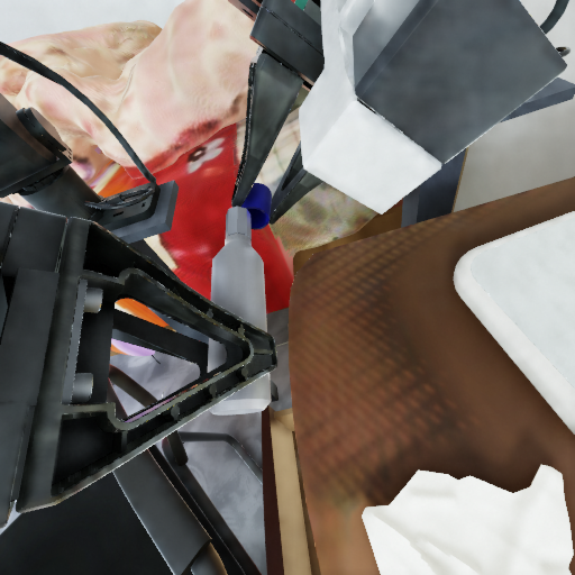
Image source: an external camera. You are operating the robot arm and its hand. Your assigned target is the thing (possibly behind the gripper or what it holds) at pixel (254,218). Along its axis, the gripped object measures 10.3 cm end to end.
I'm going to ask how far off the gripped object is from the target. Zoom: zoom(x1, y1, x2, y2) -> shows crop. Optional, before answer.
zoom(190, 150, 340, 300)
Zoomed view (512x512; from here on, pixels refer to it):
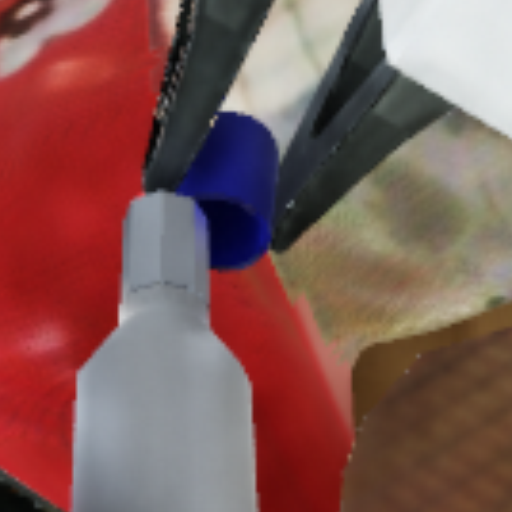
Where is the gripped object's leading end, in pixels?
(165, 220)
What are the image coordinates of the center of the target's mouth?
(218, 233)
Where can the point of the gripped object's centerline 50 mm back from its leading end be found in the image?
(166, 489)
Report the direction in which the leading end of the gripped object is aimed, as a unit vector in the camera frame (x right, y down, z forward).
[-0.08, -0.88, 0.47]
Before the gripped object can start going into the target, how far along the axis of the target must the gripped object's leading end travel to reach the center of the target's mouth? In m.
0.0041 m
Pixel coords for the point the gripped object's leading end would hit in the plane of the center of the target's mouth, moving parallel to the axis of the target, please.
(168, 204)
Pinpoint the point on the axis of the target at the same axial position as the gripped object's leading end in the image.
(216, 250)
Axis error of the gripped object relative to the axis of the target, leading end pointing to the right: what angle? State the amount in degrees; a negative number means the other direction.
-9
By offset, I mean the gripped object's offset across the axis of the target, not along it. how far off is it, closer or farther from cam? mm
closer, 4.1 mm
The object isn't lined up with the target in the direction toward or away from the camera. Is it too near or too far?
Too near
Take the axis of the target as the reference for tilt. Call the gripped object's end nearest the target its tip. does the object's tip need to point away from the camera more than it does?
yes
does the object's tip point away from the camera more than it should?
no
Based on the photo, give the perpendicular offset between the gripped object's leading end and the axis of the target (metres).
0.0100 m
